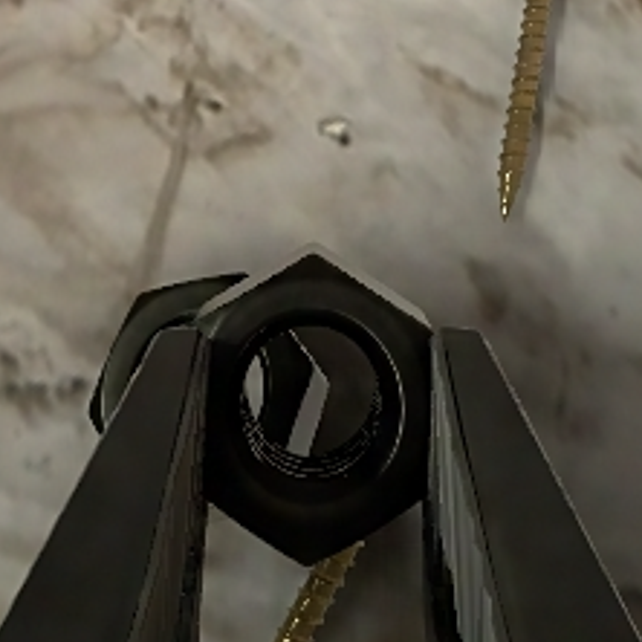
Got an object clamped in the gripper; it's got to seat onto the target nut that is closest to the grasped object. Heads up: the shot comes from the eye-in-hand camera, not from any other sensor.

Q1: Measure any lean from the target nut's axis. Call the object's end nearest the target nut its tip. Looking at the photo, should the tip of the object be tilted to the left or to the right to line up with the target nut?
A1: To the right.
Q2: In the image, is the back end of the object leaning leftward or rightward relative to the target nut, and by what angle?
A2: Rightward, 8°
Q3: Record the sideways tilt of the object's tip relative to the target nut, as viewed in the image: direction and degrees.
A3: Left, 8°
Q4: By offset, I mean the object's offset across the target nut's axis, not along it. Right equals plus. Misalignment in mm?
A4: 12.5 mm
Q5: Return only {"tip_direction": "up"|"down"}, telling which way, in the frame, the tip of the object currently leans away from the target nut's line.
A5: {"tip_direction": "up"}
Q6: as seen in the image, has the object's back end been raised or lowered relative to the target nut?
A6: it's been lowered.
